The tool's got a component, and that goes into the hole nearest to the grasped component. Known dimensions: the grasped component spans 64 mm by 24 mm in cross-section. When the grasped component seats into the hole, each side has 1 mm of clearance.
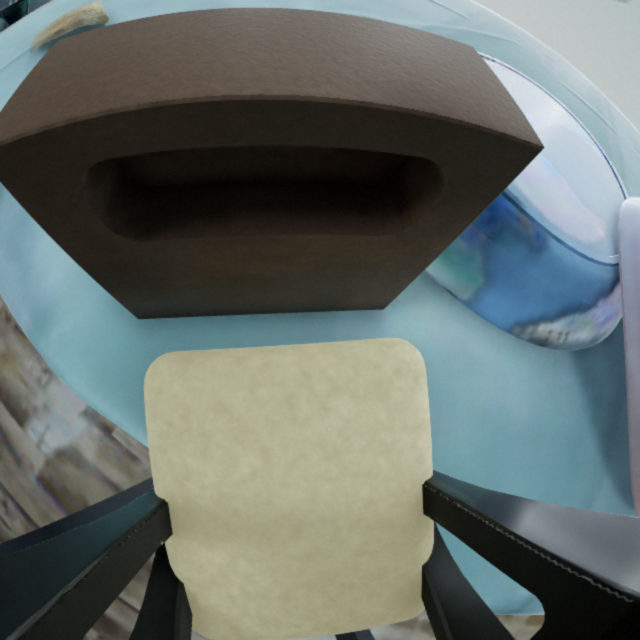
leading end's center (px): (282,347)
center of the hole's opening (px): (264,197)
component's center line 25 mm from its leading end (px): (291,454)
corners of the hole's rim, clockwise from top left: (66,167), (461,164), (407,237), (118,244)
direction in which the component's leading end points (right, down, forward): [-0.08, -0.98, 0.18]
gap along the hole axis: 21.5 mm
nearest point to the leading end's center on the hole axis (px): (267,311)
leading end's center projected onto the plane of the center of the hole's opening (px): (277,263)

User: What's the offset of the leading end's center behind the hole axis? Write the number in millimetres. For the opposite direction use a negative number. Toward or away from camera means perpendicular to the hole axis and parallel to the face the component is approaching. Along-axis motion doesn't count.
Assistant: 27.0

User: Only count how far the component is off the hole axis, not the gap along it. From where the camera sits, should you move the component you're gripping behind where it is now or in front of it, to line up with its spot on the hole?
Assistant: In front

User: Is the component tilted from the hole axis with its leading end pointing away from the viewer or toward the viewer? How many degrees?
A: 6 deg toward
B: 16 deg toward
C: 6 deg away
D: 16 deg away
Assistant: A

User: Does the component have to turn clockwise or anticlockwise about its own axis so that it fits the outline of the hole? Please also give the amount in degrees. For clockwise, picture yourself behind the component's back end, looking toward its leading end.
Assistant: 3 deg clockwise

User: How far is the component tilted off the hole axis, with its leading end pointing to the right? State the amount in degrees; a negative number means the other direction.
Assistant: 0
